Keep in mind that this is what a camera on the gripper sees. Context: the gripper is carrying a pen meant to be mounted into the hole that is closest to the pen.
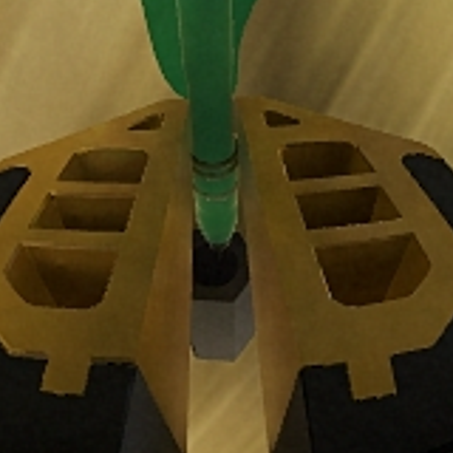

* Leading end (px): (219, 249)
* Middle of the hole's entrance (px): (212, 264)
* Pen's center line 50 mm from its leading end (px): (211, 113)
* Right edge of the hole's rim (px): (239, 262)
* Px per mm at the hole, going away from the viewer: 3.6
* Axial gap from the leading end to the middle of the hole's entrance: 1.3 mm
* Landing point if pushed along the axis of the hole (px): (219, 252)
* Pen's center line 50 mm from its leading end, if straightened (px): (211, 111)
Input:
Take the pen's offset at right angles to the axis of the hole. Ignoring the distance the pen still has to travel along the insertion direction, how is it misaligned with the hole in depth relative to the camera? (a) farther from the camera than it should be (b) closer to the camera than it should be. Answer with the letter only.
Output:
a
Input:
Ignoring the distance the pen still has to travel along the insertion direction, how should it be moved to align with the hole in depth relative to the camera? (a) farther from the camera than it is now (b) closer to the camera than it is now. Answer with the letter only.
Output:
b
